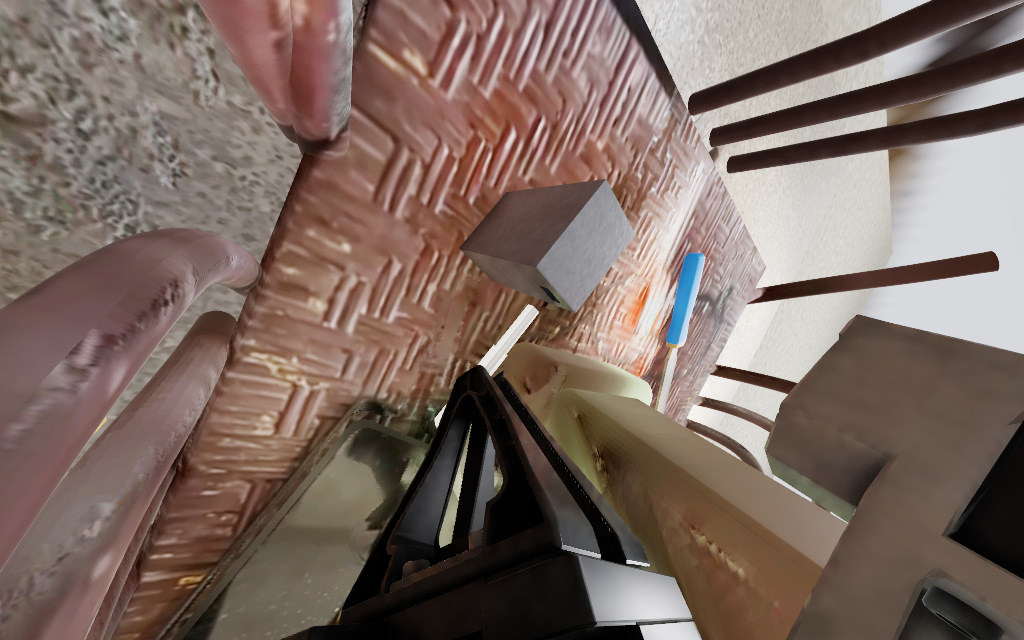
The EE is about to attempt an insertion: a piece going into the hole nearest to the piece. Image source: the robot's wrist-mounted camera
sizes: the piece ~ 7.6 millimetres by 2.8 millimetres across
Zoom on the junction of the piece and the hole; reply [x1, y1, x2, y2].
[470, 280, 580, 390]
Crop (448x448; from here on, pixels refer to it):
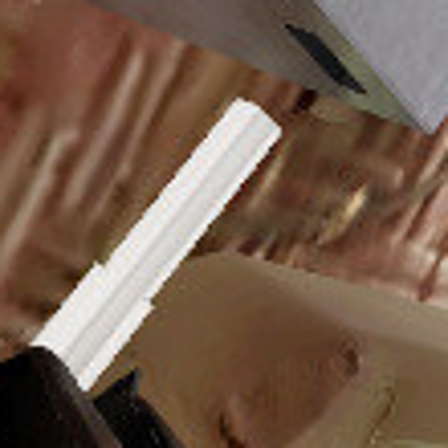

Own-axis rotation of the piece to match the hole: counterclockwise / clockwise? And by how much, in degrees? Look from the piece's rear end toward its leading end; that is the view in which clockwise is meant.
Unclear from this view: somewhere between 7 deg clockwise and 21 deg counterclockwise. I'd look again from closer, or from another side.

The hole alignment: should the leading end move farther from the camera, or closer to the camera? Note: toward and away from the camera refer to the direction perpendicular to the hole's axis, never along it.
closer

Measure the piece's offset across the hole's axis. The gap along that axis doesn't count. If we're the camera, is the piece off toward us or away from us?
away from us

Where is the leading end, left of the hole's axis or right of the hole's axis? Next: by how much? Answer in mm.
left, 2.0 mm

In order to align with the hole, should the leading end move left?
no
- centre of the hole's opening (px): [326, 60]
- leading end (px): [261, 113]
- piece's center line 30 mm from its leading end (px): [90, 329]
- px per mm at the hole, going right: 9.4
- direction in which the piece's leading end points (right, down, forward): [0.62, -0.78, 0.10]
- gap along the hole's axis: 7.8 mm
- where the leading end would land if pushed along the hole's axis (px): [304, 59]
